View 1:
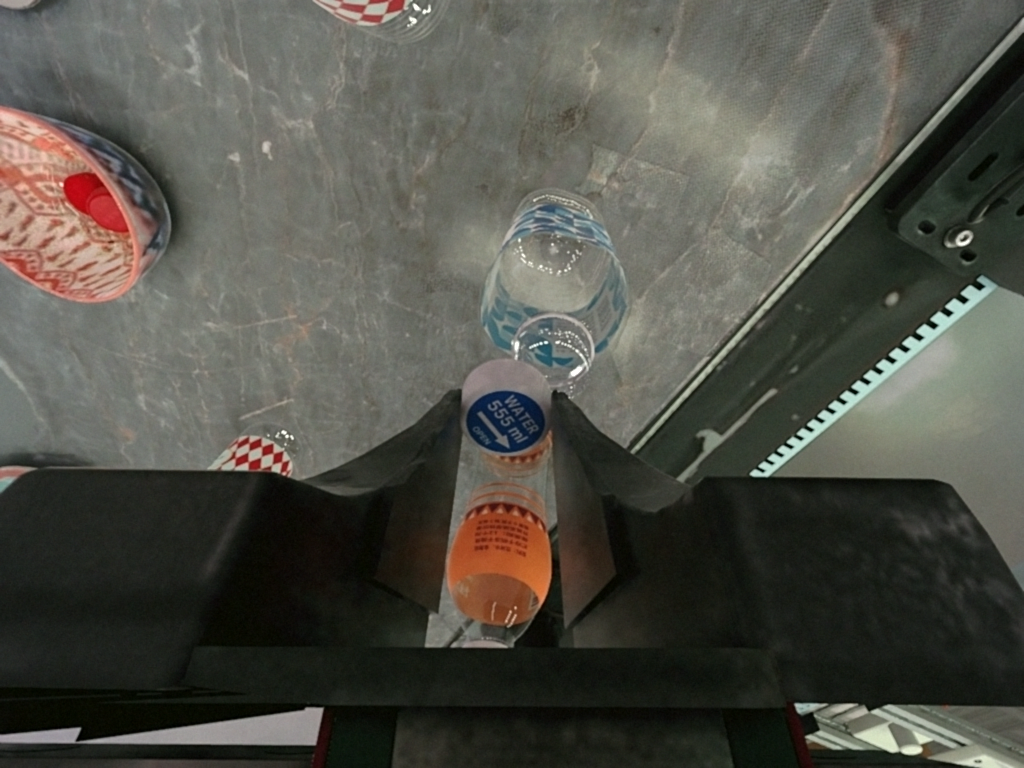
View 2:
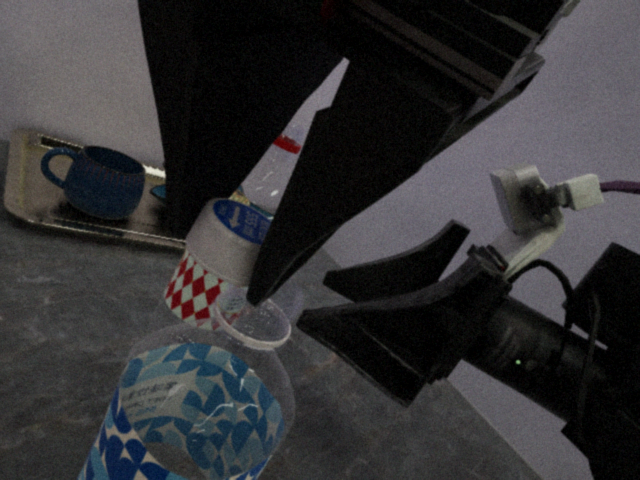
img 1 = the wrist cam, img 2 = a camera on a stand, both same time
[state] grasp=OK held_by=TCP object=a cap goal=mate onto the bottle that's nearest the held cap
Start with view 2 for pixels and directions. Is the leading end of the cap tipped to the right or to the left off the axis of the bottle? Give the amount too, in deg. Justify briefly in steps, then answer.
Leading end at (228,256)
10 mm back along its center line: (241,233)
If it were straight, that would be at (240,232)
The difference has a component of 2.2 px to the right
At about 3.06 px/mm, that's 2.2 / 3.06 = 0.7 mm
Its tail end leans asin(0.7 / 10) = 4° that way, so its leading end points to the left
Final answer: 4° left
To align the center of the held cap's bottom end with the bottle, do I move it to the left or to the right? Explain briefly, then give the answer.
Leading end at (228,256), bottle at (272,281)
Gap along the axis ≈ 2.3 mm
Pushed straight on, it lands at (225,262)
Its miss has a component of 50.9 px to the left
Scale that way ≈ 2.9 px/mm
Offset = 50.9 / 2.9 = 17.6 mm
Final answer: right
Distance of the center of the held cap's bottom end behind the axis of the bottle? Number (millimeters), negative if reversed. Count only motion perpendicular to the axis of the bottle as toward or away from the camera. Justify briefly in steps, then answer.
View 2: leading end at (228,256), bottle at (272,281)
View 1: leading end at (506,396), bottle at (552,372)
Let g be the gap along the axis, d the offset away from view 2's camera, and s the offset to the right in view 2
s ≈ -17.5 mm
In view 2 it looks 0.4 mm out along the axis: 0.9 g + 0.44 d + 0.03 s = 0.4
In view 1 it looks 8.6 mm out along the axis: 0.51 g - 0.8 d - 0.31 s = 8.6
Solving: g = 2.3 mm, d = -2.5 mm
Final answer: -2.5
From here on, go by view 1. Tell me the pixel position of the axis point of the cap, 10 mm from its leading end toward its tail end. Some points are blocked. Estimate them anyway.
(505,414)
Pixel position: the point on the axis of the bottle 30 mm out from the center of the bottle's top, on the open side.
(551,427)
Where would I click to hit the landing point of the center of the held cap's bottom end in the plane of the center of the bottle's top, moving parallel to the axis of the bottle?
(507,393)
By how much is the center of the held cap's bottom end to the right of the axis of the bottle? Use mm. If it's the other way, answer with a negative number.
-14.5
